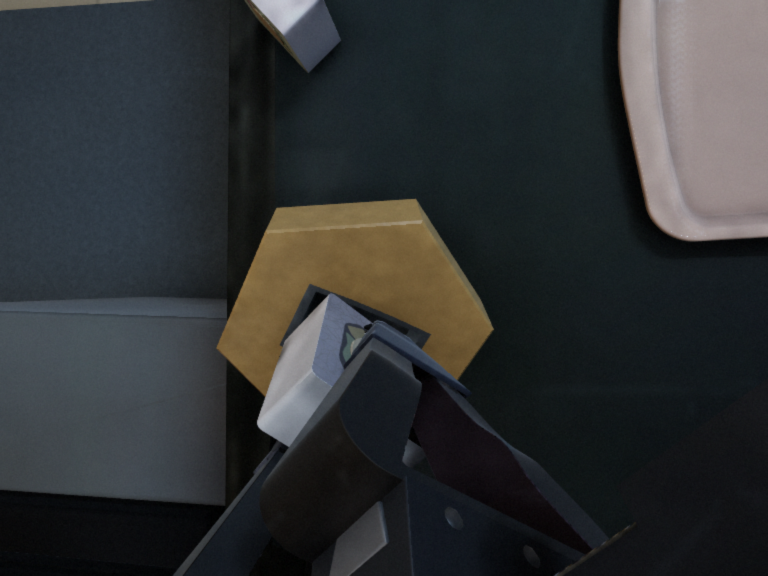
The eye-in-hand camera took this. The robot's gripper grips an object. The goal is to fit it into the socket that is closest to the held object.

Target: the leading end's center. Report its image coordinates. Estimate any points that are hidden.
(356, 350)
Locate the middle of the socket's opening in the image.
(355, 339)
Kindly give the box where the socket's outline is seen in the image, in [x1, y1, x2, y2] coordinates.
[288, 290, 421, 384]
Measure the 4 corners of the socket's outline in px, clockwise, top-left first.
(316, 290), (421, 333), (390, 384), (288, 345)
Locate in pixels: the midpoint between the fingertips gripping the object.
(358, 381)
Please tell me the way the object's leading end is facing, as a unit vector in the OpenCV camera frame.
[0.02, -0.47, 0.88]
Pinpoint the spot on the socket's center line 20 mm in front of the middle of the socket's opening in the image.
(354, 376)
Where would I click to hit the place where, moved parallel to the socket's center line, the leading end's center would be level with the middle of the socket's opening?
(356, 320)
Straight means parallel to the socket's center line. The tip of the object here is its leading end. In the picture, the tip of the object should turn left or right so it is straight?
left
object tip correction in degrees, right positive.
-3
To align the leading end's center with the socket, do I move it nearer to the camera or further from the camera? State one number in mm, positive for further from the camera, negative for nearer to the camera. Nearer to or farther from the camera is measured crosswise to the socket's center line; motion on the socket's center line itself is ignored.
7.5
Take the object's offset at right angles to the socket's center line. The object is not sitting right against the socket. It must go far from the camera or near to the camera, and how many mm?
Far from the camera, by 7.5 mm.
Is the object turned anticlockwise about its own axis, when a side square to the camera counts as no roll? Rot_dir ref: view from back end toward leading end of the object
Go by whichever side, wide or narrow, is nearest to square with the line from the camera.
No
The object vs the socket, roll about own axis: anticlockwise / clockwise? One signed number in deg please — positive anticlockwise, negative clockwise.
-15
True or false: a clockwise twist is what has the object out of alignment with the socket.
True
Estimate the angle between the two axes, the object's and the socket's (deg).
3°
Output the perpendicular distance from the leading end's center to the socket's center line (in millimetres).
7.6 mm
